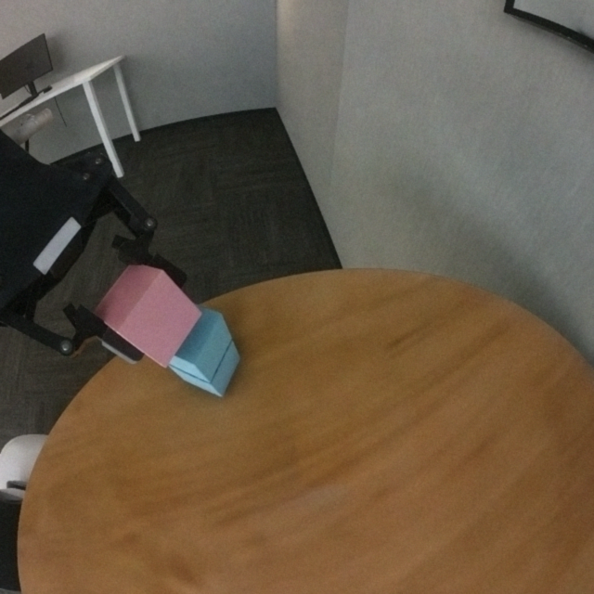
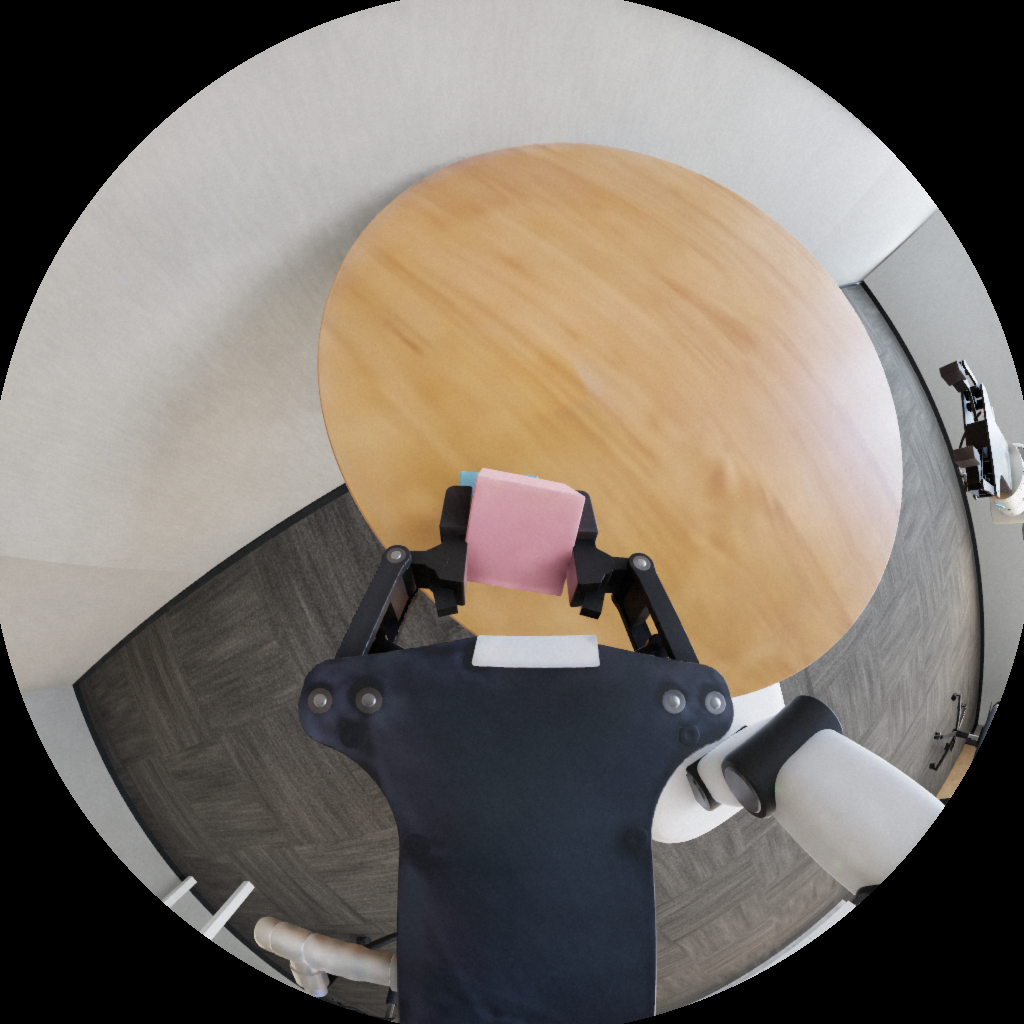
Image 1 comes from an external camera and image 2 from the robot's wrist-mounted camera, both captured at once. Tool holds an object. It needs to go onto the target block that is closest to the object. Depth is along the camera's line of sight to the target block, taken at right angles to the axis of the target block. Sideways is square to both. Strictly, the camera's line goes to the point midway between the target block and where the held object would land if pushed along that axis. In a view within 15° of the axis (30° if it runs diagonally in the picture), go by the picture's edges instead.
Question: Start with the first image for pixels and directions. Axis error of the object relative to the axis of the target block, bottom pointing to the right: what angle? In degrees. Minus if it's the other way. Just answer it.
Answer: 9
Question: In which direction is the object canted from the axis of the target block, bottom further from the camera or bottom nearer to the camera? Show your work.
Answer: Bottom at [166, 330]
30 mm back along its center line: [124, 292]
If it were straight, that would be at [140, 296]
The difference has a component of 16.2 px further from the camera
At about 1.76 px/mm, that's 16.2 / 1.76 = 9.2 mm
Its upper end leans asin(9.2 / 30) = 18° that way, so its bottom points nearer to the camera
So: nearer
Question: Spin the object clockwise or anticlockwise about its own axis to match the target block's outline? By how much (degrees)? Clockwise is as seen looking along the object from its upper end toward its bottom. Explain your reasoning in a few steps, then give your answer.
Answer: Across its bottom, its midline runs from [149, 356] to [184, 305]
Matched to the target block, that would run from [151, 358] to [181, 305]
So it's rolled about 7° clockwise
So: anticlockwise, 7°
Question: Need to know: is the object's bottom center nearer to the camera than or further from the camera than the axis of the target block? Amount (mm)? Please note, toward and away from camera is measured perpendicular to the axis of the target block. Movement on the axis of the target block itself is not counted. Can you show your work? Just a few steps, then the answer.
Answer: Bottom at [166, 330], target block at [182, 327]
Gap along the axis ≈ 7.2 mm
Pushed straight on, it lands at [171, 337]
Its miss has a component of 0.9 px nearer to the camera
Scale that way ≈ 1.68 px/mm
Offset = 0.9 / 1.68 = 0.5 mm
So: nearer, 0.5 mm
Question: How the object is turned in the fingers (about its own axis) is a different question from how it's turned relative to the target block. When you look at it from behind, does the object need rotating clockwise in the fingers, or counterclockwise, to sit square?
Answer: counterclockwise
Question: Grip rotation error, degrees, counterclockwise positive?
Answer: -8°
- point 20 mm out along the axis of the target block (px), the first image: [168, 307]
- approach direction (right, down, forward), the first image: [-0.02, 0.54, 0.84]
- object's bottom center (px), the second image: [515, 517]
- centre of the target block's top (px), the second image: [496, 511]
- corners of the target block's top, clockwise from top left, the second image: [459, 470], [538, 475], [535, 554], [453, 549]
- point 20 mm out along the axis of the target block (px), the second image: [496, 501]
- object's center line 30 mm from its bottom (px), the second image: [521, 539]
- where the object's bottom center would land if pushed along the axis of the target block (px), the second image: [514, 519]
